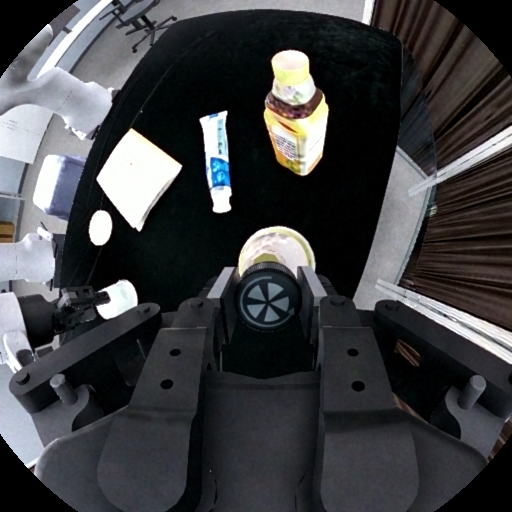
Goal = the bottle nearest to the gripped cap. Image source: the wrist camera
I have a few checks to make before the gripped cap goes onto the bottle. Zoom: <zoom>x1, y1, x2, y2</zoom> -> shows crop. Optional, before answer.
<zoom>220, 210, 340, 330</zoom>
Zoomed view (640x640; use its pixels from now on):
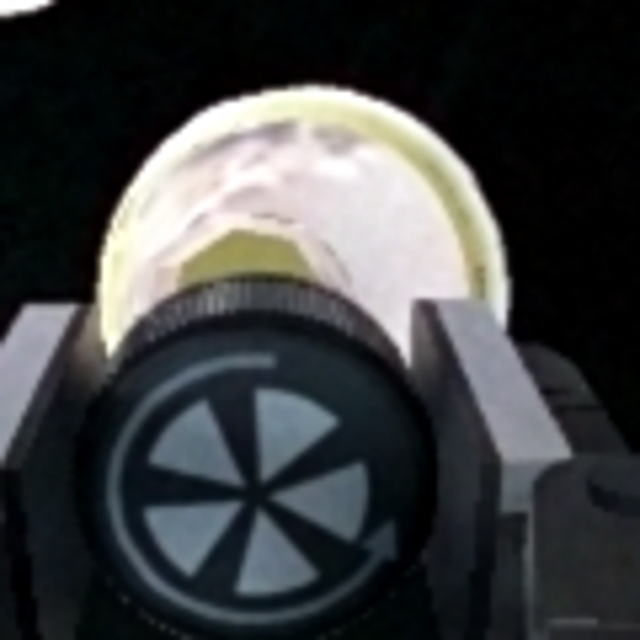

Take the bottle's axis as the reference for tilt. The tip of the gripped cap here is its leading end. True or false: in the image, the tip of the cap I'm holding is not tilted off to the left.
False

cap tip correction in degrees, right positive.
9

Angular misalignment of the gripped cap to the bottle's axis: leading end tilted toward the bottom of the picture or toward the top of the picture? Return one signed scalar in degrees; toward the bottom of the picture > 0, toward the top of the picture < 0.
-9

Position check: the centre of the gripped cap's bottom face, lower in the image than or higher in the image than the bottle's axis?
lower

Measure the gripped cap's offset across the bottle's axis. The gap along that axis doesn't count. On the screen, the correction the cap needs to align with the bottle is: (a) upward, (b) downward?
(a) upward
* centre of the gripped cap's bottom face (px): x=256, y=431
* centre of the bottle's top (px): x=236, y=323
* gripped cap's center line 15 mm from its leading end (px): x=255, y=491
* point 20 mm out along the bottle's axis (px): x=200, y=340
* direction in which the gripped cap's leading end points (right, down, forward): [0.06, -0.18, 0.98]
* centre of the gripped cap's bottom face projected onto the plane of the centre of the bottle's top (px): x=285, y=398
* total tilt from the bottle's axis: 13°
